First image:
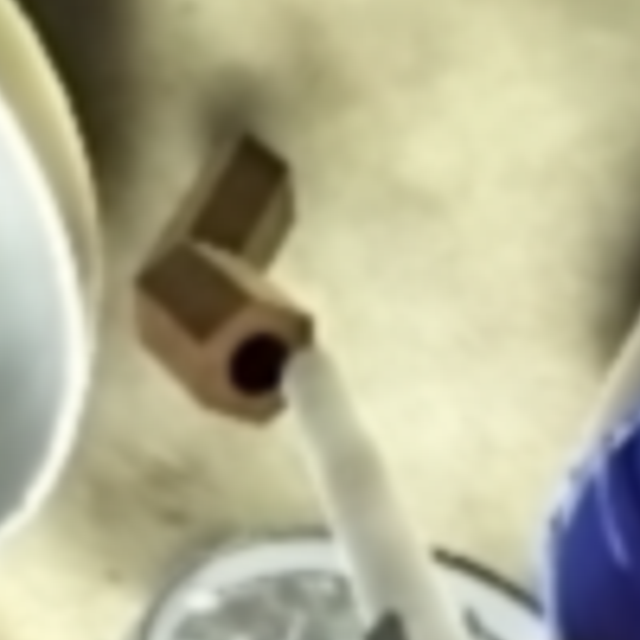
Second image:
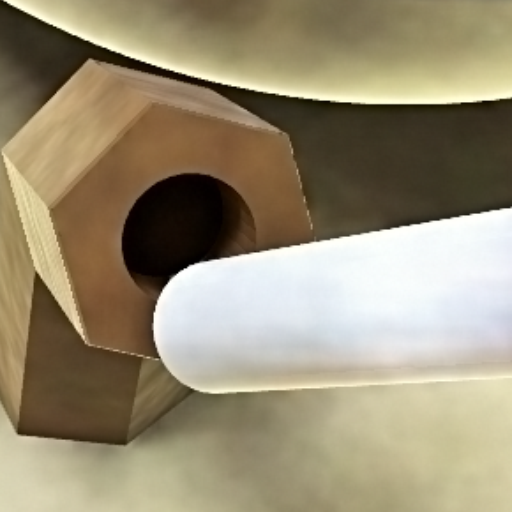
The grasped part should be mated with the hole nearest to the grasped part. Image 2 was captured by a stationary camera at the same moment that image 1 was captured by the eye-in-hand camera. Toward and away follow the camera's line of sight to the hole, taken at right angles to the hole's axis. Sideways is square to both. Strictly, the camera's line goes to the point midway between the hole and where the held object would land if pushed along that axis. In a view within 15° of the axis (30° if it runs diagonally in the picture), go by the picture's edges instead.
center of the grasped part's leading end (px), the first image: [312, 377]
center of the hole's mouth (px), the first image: [259, 364]
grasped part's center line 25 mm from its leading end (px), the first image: [335, 434]
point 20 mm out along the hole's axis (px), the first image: [320, 420]
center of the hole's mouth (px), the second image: [189, 241]
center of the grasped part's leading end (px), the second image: [210, 327]
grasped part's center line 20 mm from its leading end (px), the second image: [358, 310]
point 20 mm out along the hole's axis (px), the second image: [256, 303]
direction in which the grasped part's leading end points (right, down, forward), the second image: [-0.45, 0.10, 0.89]
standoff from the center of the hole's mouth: 8.9 mm
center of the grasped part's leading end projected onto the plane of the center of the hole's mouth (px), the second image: [183, 298]
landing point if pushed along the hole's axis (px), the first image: [285, 354]
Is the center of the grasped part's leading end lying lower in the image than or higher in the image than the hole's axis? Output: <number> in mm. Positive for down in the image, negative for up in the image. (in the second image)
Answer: 3.9
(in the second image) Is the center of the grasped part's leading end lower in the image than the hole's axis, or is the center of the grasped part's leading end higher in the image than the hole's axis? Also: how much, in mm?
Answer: 3.9 mm lower
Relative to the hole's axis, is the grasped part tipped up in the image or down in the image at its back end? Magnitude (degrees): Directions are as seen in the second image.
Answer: 14° up
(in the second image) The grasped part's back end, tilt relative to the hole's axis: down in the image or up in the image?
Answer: up
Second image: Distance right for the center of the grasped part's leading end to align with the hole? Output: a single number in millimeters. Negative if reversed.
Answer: 0.5
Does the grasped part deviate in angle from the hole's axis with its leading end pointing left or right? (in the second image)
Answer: left
